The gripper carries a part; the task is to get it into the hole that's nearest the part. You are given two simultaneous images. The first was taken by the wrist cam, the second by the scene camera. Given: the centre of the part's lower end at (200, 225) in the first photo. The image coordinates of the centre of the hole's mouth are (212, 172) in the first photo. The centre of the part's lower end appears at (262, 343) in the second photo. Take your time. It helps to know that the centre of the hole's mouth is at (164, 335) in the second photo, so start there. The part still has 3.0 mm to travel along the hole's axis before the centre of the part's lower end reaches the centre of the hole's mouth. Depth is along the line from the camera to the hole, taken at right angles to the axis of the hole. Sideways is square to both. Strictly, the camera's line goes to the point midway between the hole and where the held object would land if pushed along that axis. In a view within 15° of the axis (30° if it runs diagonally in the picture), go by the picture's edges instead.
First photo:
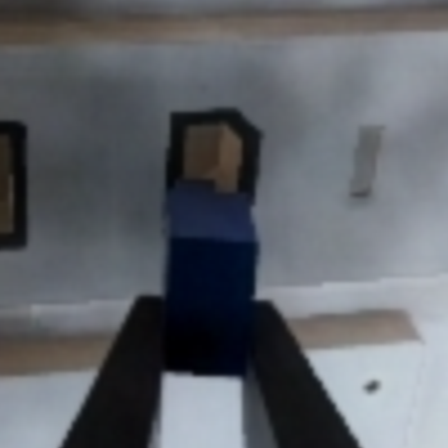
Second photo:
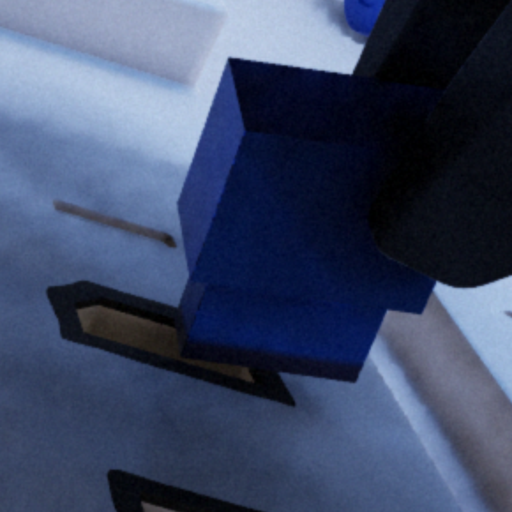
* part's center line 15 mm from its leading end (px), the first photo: (204, 268)
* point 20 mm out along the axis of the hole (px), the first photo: (248, 245)
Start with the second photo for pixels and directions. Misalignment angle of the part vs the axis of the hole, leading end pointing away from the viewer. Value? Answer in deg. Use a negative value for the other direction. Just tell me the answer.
15
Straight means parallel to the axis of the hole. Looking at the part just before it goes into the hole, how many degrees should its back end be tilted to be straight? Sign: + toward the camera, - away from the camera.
-15°
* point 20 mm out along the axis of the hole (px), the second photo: (253, 152)
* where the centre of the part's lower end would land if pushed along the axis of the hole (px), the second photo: (248, 369)
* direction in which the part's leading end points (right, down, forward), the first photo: [0.08, -0.23, 0.97]
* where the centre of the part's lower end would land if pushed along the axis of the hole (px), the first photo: (195, 215)
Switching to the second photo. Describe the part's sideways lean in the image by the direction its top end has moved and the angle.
Left, 5°
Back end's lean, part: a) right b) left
b
